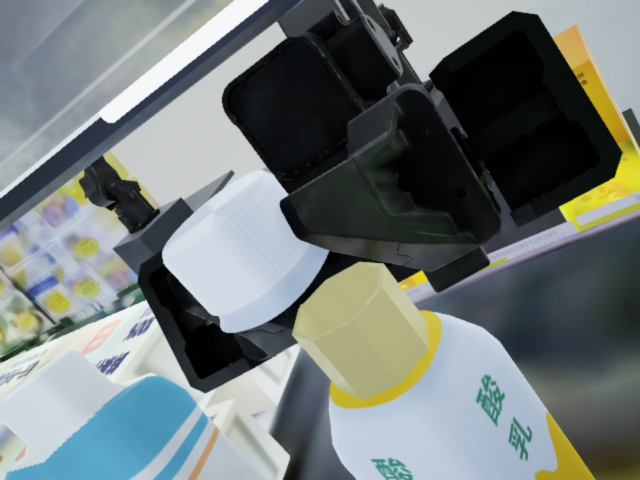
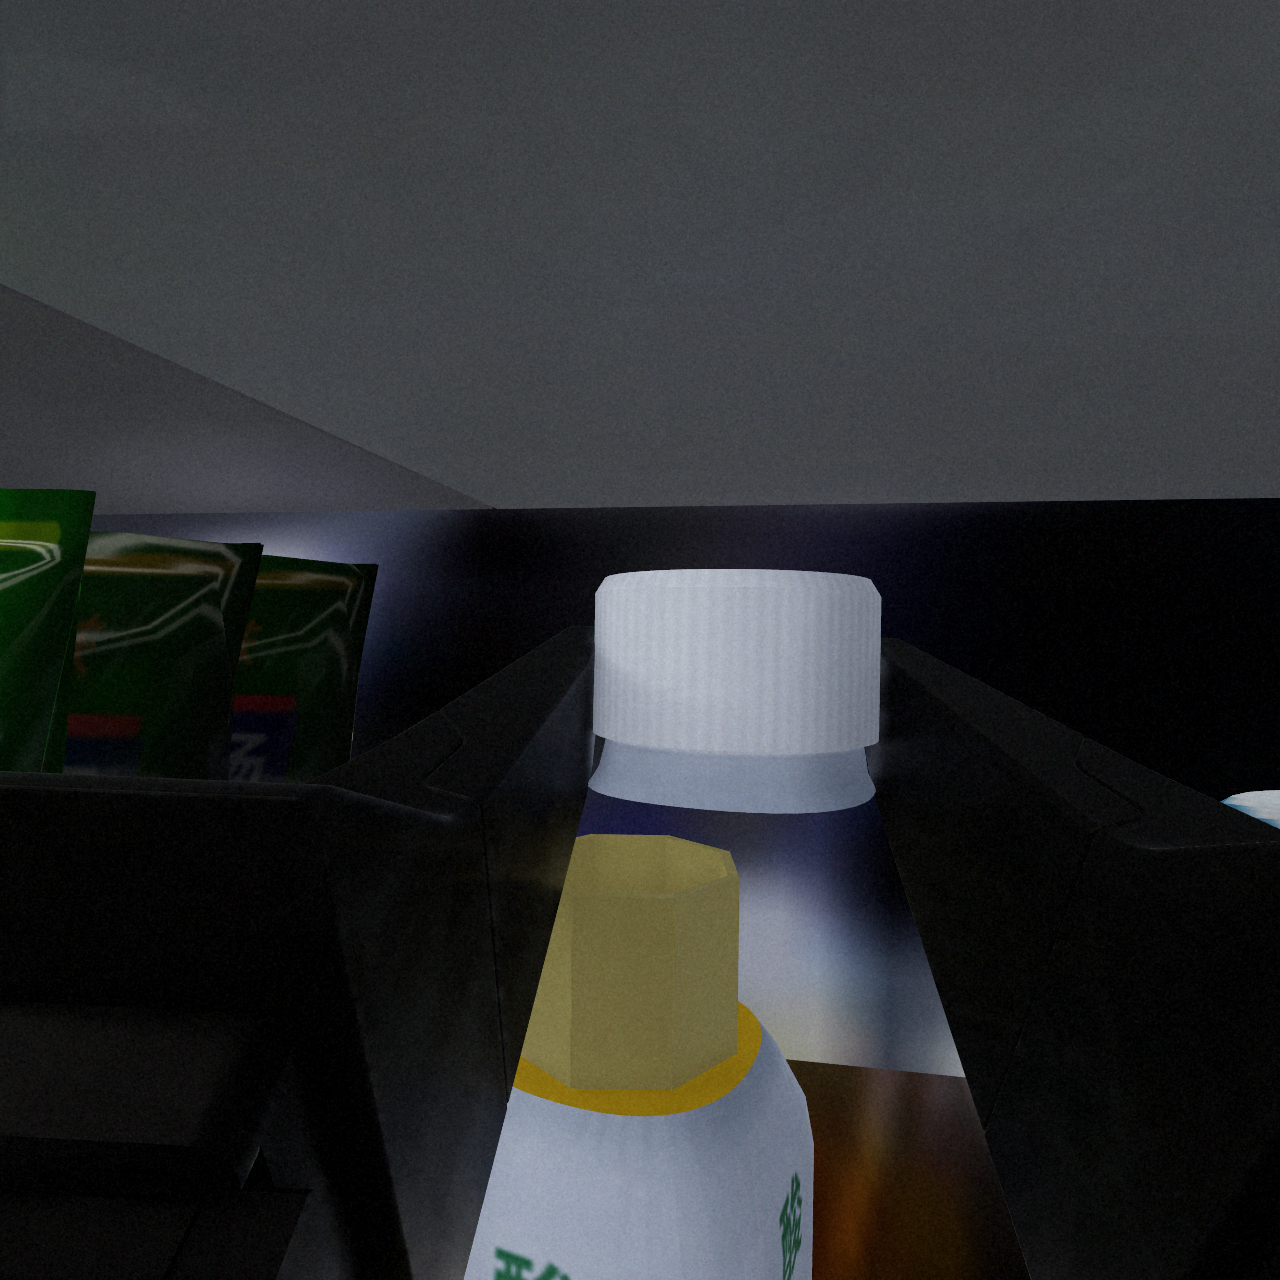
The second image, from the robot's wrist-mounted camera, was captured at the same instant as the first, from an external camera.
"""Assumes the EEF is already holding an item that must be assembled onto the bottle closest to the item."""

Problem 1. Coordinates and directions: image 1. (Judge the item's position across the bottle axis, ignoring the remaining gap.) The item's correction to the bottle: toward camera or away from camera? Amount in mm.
Toward camera, 9 mm.
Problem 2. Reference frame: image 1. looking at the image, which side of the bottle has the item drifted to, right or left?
left
